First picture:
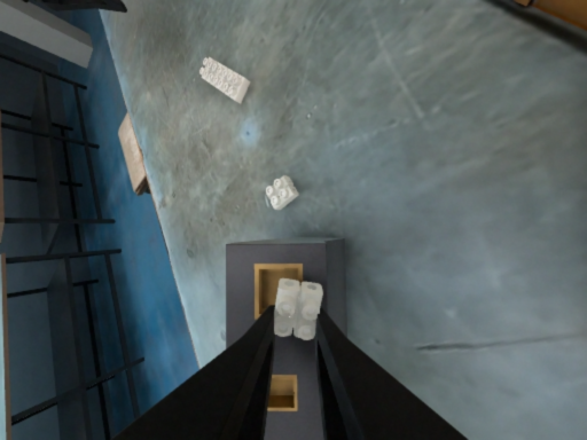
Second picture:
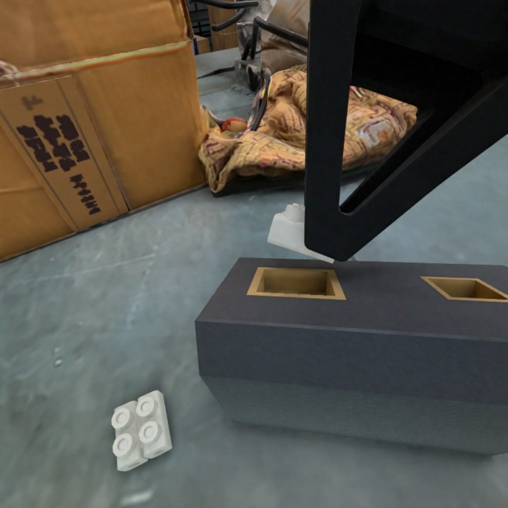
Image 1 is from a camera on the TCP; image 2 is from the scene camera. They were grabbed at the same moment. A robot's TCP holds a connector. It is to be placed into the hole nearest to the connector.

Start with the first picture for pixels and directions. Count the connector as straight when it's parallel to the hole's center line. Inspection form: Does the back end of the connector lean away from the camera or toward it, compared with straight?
The back end leans 15° away from the camera.
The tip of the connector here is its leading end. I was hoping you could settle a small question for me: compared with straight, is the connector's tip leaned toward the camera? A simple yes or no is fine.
Yes
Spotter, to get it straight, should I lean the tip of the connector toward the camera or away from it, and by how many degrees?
Away from the camera, 15°
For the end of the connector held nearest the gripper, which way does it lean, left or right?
right
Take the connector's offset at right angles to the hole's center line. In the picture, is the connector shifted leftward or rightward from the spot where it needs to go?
It's shifted rightward.
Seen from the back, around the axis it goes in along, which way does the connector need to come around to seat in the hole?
Counterclockwise
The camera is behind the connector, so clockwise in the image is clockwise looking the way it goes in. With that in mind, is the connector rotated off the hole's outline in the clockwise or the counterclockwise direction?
It's rotated off in the clockwise direction.
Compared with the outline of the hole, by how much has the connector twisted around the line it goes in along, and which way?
Clockwise, 10°.
